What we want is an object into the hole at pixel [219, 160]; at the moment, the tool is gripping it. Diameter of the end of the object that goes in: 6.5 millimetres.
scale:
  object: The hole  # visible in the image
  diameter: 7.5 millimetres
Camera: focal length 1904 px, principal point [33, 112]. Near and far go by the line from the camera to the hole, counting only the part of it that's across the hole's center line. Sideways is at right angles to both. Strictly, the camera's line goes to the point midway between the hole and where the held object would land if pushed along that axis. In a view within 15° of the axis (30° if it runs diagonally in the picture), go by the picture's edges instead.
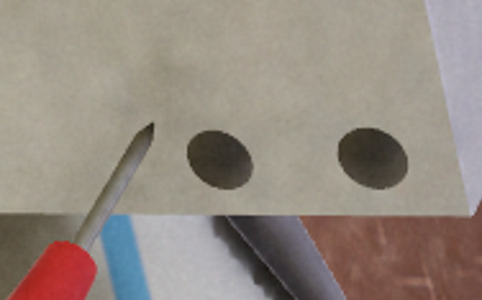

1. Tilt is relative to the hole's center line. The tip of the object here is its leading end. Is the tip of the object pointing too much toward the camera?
Yes
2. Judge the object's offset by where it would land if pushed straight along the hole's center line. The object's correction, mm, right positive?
8 mm
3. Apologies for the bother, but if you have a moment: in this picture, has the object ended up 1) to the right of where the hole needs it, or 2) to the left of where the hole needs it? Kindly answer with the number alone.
2
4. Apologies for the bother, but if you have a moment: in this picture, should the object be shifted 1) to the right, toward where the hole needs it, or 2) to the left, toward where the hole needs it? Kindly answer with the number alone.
1
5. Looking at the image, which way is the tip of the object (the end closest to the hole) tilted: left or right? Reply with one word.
left
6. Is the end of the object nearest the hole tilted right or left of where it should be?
left
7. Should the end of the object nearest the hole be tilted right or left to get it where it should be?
right
